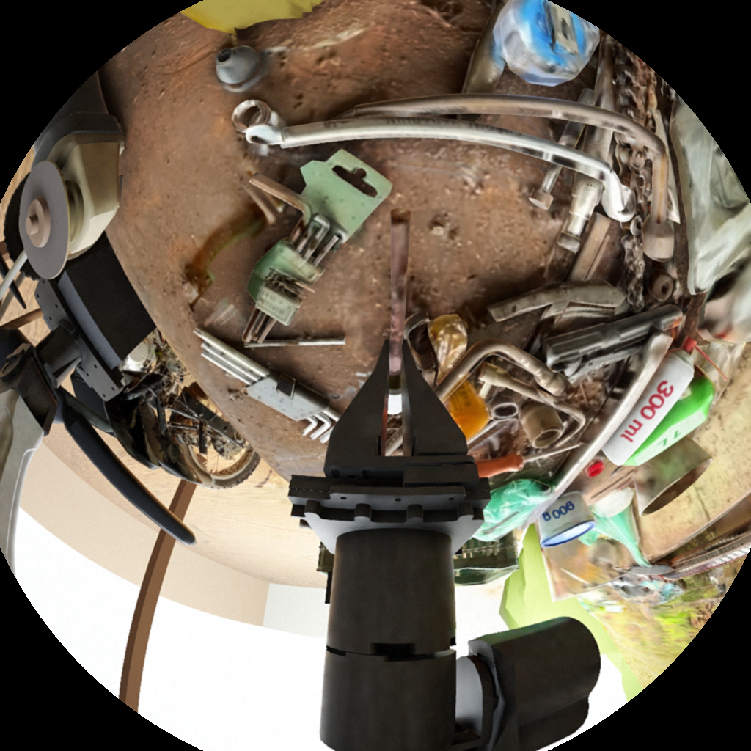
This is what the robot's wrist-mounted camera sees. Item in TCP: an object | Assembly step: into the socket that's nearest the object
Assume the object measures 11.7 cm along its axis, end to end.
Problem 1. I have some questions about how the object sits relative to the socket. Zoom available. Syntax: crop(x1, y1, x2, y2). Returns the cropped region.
crop(350, 320, 450, 420)
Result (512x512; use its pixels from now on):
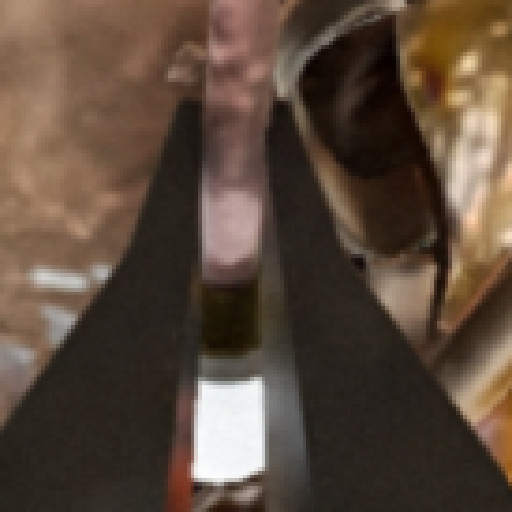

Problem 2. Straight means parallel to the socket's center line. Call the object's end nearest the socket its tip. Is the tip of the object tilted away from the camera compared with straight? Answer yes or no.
no

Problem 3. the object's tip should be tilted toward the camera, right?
no

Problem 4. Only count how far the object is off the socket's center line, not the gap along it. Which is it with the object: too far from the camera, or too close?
Too far from the camera, 5 mm.

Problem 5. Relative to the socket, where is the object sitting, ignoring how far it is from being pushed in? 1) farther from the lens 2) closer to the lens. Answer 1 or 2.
1

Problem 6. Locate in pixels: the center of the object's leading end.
[227, 267]

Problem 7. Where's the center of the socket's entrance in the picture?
[224, 304]

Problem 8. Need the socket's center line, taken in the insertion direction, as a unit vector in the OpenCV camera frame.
[0.04, 0.40, 0.91]

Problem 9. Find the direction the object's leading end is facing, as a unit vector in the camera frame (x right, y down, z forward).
[0.03, 0.48, 0.88]

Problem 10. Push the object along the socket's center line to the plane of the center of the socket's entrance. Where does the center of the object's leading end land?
[226, 272]
